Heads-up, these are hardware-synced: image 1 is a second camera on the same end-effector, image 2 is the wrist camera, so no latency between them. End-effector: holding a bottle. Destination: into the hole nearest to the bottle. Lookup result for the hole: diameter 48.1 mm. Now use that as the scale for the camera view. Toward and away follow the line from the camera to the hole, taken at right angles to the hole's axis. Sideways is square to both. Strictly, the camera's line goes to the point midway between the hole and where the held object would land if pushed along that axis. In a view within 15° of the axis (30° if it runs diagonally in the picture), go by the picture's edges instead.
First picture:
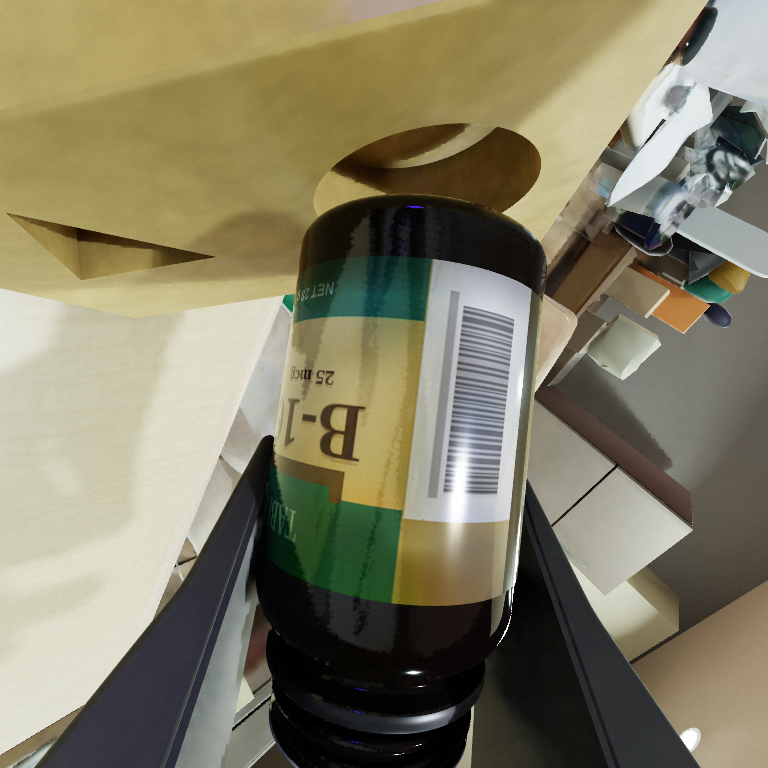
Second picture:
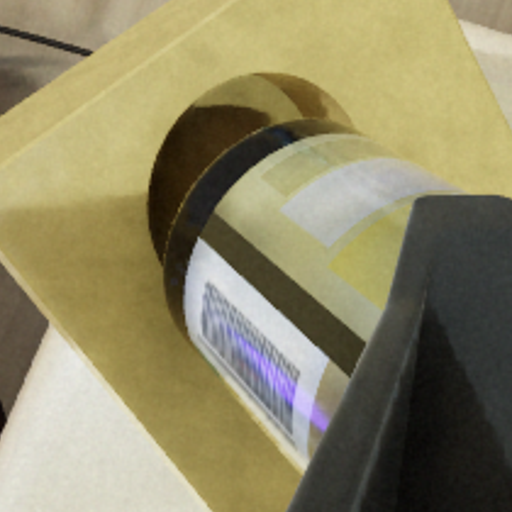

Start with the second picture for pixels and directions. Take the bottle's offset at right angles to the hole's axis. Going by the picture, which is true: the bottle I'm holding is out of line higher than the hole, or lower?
lower
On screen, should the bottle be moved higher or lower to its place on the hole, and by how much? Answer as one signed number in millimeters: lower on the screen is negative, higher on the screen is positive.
+7 mm
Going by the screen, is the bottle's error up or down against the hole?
The error is down on the screen.
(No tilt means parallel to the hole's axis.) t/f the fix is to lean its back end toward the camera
true
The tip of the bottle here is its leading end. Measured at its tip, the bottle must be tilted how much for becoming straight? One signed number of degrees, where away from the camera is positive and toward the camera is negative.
+8°
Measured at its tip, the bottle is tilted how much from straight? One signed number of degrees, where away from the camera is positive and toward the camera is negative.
-8°
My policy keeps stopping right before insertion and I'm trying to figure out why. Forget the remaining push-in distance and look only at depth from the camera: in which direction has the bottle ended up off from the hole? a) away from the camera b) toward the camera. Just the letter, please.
b
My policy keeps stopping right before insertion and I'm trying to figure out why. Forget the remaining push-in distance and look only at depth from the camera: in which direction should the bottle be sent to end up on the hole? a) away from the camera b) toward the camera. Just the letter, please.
a
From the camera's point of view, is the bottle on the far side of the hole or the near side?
The near side
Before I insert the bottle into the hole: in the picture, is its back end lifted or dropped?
Dropped
